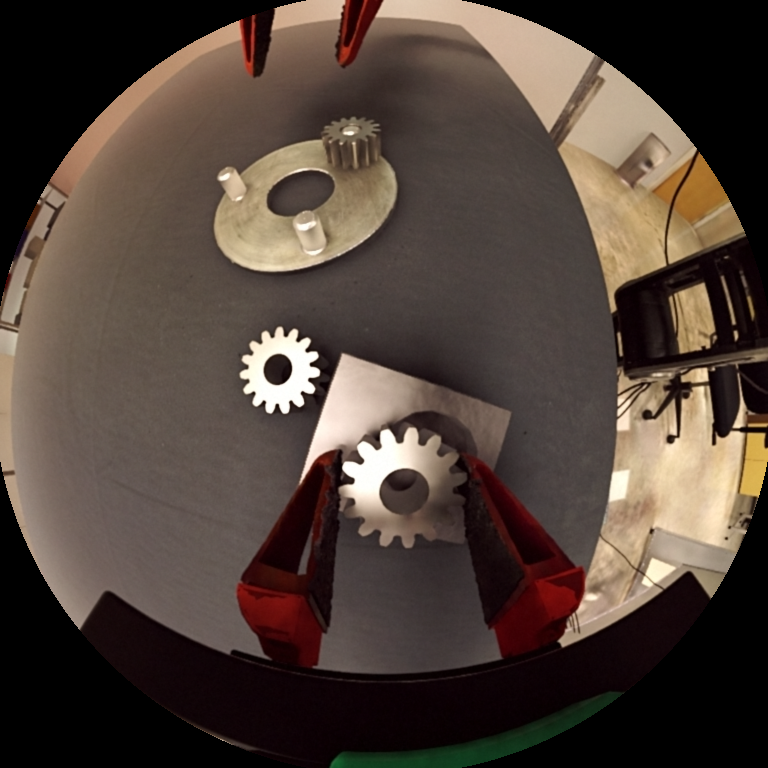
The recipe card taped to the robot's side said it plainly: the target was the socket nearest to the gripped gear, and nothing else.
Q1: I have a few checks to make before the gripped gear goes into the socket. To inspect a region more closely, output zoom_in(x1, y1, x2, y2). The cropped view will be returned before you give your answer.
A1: zoom_in(260, 260, 570, 570)
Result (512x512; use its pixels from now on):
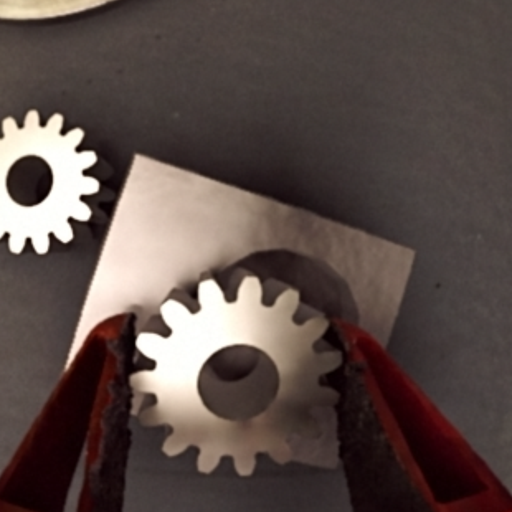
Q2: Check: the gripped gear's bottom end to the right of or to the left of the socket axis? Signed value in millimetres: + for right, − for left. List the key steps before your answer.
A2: Leading end at (229, 352), socket at (279, 333)
Gap along the axis ≈ 2.5 mm
Pushed straight in, it lands at (228, 350)
Its miss has a component of 50.6 px left
Scale that way ≈ 3.94 px/mm
Offset = 50.6 / 3.94 = 12.8 mm
Final answer: -12.8
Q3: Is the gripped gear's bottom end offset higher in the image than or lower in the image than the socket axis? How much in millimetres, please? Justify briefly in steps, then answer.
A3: Leading end at (229, 352), socket at (279, 333)
Gap along the axis ≈ 2.5 mm
Pushed straight in, it lands at (228, 350)
Its miss has a component of 15.8 px toward the bottom of the picture
Scale that way ≈ 3.81 px/mm
Offset = 15.8 / 3.81 = 4.1 mm
Final answer: 4.1 mm lower
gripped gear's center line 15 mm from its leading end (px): (234, 368)
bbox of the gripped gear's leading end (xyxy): [143, 268, 311, 429]
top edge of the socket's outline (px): (279, 247)
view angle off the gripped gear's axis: 14°
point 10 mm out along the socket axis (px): (286, 341)
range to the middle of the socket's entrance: 11.5 cm
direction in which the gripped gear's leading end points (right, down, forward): [-0.01, 0.09, 1.00]
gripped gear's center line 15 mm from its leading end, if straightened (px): (233, 369)
